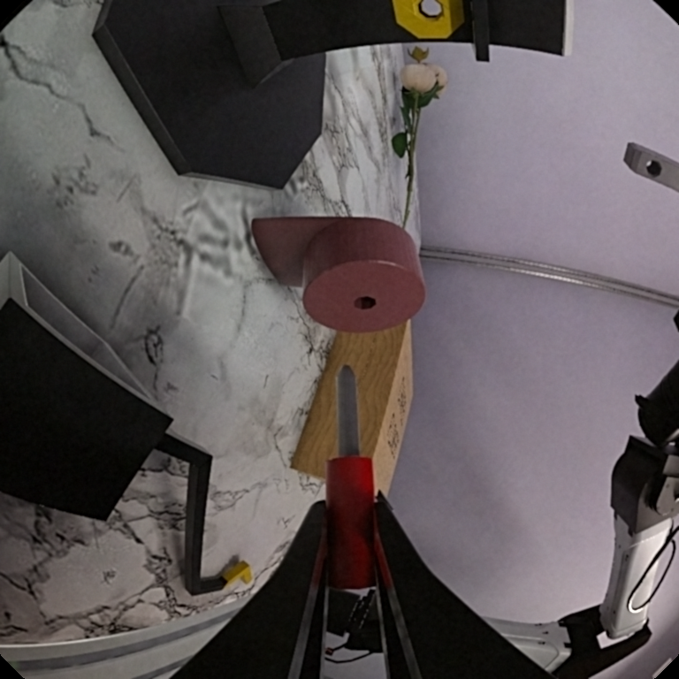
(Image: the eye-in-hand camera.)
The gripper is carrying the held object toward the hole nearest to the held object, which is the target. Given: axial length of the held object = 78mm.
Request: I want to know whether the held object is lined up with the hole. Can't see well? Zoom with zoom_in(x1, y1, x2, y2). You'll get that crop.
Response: zoom_in(210, 210, 440, 440)
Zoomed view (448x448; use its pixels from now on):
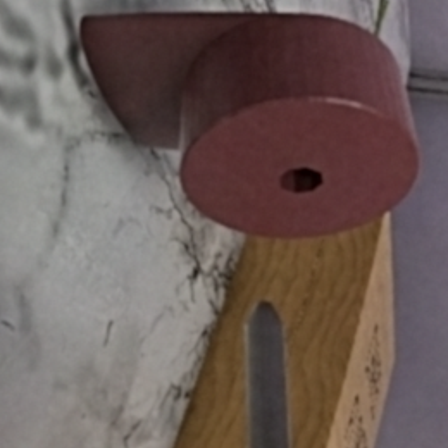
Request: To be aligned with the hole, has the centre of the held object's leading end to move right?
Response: Yes
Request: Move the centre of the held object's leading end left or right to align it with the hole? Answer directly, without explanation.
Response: Right
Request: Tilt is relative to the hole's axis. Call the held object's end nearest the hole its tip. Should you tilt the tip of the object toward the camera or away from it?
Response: toward
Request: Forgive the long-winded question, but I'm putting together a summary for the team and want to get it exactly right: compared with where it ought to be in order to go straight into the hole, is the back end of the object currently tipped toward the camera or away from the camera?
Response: Toward
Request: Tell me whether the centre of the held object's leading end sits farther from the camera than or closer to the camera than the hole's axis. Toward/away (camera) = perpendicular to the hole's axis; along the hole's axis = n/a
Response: Closer
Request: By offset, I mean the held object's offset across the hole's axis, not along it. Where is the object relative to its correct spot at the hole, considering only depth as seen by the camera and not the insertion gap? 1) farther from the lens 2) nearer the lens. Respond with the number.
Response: 2
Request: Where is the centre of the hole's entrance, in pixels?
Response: (300, 180)
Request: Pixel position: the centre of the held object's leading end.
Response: (263, 303)
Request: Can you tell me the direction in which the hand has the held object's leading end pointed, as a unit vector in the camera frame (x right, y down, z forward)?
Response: [-0.03, -0.83, 0.56]
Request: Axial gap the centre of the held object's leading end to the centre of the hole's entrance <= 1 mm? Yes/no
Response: No
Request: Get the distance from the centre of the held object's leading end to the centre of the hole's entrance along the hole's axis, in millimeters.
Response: 30.1
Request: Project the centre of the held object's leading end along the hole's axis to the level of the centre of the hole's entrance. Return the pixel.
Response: (259, 176)
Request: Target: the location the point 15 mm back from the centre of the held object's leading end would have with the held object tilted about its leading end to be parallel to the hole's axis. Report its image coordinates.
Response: (266, 377)
